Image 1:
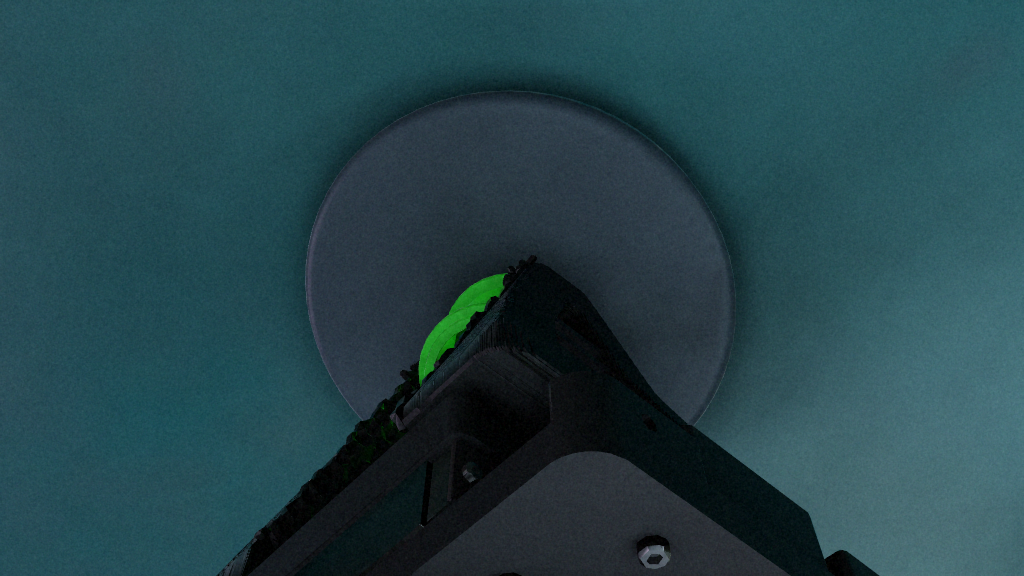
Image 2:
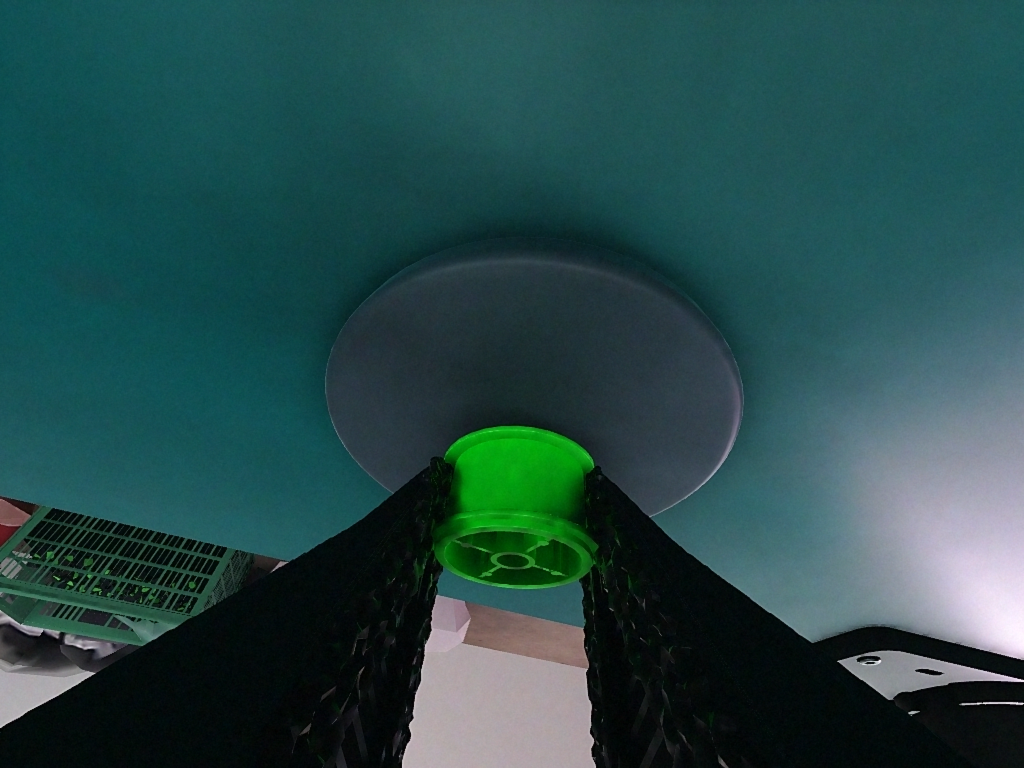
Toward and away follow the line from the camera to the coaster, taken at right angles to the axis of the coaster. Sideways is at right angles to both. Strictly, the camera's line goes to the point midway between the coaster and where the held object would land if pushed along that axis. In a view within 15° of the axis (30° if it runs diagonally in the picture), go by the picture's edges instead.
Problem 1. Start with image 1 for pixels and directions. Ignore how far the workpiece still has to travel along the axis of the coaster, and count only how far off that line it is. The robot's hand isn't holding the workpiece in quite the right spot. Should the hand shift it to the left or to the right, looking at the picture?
It should shift it to the left.
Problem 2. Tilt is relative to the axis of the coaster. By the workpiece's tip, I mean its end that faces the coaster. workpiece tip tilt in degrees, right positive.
3.2
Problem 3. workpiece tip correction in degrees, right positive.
-3.2
